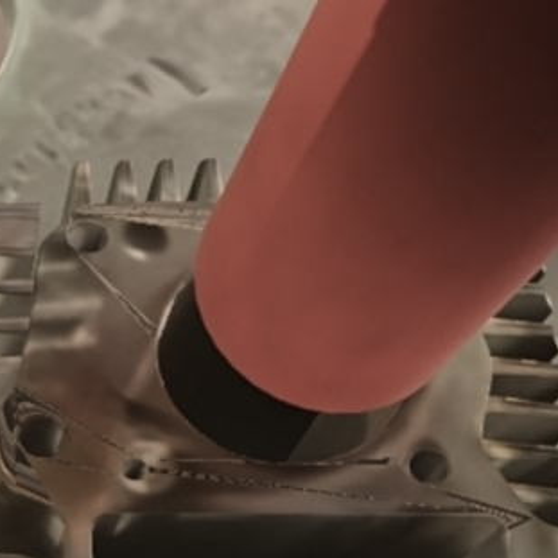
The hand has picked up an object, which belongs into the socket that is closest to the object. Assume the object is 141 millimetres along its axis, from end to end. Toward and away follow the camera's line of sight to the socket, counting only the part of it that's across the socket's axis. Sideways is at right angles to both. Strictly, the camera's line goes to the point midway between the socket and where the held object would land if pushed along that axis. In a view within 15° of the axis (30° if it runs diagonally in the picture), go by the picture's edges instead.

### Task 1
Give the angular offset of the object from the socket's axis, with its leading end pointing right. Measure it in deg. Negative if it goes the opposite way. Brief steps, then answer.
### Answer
Leading end at (328,286)
30 mm back along its center line: (471,87)
If it were straight, that would be at (451,74)
The difference has a component of 23.9 px right
At about 7.72 px/mm, that's 23.9 / 7.72 = 3.1 mm
Its tail end leans asin(3.1 / 30) = 6° that way, so its leading end points left
Answer: -6
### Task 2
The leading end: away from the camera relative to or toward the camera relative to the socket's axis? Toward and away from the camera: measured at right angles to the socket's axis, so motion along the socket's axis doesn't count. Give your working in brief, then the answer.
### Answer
Leading end at (328,286), socket at (284,351)
Gap along the axis ≈ 18.1 mm
Pushed straight in, it lands at (276,376)
Its miss has a component of 25.7 px toward the camera
Scale that way ≈ 4.57 px/mm
Offset = 25.7 / 4.57 = 5.6 mm
Answer: Toward
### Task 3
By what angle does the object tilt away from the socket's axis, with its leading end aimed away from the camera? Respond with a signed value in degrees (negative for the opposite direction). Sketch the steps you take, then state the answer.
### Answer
Leading end at (328,286)
30 mm back along its center line: (471,87)
If it were straight, that would be at (451,74)
The difference has a component of 3.1 px toward the camera
At about 6.15 px/mm, that's 3.1 / 6.15 = 0.5 mm
Its tail end leans asin(0.5 / 30) = 1° that way, so its leading end points away from the camera
Answer: 1
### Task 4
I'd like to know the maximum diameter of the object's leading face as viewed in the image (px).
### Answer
274 px
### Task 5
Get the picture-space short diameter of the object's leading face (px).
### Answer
238 px
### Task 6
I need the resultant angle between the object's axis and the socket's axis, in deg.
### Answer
6°
